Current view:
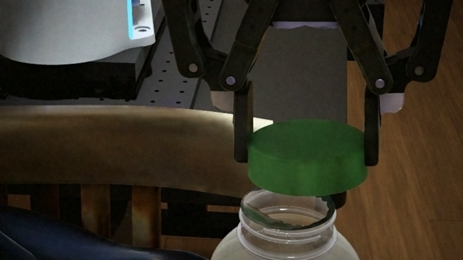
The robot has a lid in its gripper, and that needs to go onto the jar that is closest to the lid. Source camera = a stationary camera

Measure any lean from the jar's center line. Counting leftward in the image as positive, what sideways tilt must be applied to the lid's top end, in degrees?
-3°
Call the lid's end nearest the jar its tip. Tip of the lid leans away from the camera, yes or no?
No
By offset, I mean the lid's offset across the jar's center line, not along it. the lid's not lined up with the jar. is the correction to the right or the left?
to the left
